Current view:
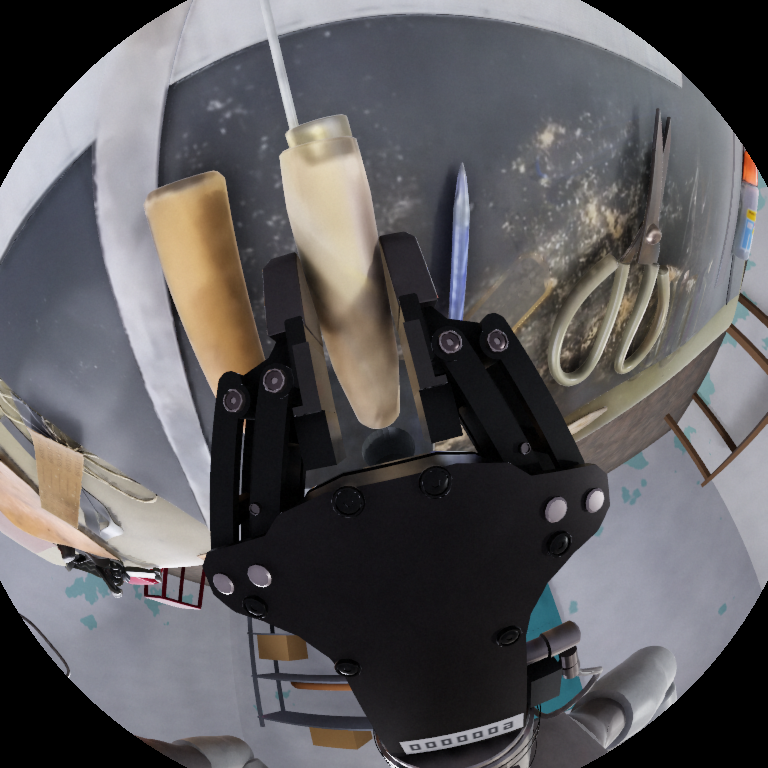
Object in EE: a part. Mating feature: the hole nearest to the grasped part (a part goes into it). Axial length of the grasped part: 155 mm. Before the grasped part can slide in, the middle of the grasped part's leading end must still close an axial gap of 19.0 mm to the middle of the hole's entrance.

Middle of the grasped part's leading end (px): (379, 415)
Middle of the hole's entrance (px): (388, 448)
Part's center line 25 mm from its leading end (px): (366, 364)
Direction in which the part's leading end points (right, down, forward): [0.16, 0.71, 0.69]
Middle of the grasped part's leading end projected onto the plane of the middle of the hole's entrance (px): (386, 444)

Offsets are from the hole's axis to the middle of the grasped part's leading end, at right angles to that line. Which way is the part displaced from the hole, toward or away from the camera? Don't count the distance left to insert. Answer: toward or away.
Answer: away

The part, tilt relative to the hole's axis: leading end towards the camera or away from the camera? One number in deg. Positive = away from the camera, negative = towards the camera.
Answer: -1

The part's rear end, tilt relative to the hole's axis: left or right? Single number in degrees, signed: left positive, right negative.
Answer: 0
